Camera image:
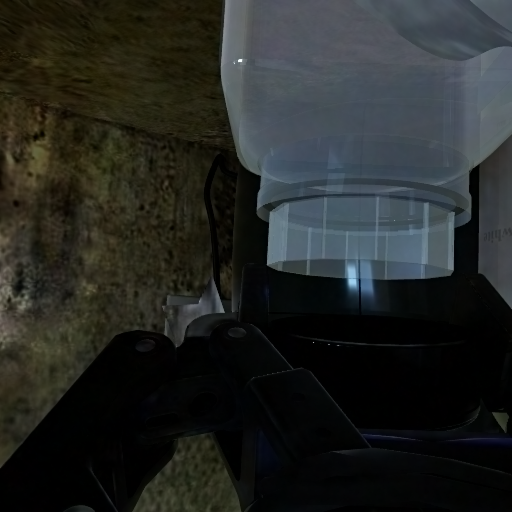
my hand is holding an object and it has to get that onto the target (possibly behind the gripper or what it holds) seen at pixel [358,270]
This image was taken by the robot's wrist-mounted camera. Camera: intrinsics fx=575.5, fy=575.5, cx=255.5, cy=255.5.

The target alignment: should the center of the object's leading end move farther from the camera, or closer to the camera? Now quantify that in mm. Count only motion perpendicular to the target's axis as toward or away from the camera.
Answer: Can't tell exactly from this view: probably between 8.0 mm closer and 3.0 mm farther. A closer look or another angle would help.

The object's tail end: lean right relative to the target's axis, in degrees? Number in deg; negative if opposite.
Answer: +0.5

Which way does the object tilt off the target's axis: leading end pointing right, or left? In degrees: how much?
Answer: 0.5 degrees left

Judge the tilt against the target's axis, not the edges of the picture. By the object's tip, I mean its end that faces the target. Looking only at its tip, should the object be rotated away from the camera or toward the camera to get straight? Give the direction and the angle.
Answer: Away from the camera, 8.7°

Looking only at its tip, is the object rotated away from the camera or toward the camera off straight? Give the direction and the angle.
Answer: Toward the camera, 8.7°
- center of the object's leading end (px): (369, 327)
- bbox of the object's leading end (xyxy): [265, 314, 482, 346]
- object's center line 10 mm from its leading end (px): (368, 365)
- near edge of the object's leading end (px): (370, 345)
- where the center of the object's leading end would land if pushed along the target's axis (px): (371, 270)
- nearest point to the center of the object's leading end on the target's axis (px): (356, 326)
